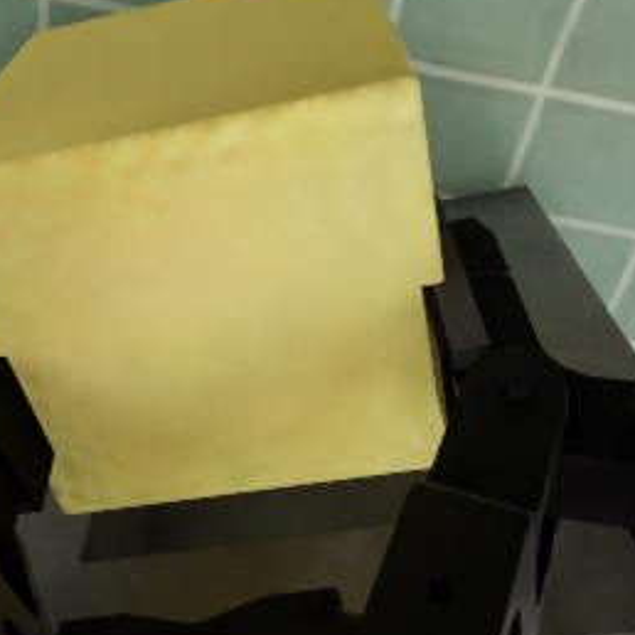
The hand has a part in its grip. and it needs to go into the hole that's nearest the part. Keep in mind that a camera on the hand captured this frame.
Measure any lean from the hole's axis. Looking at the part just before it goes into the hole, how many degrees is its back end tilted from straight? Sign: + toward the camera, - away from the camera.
+3°
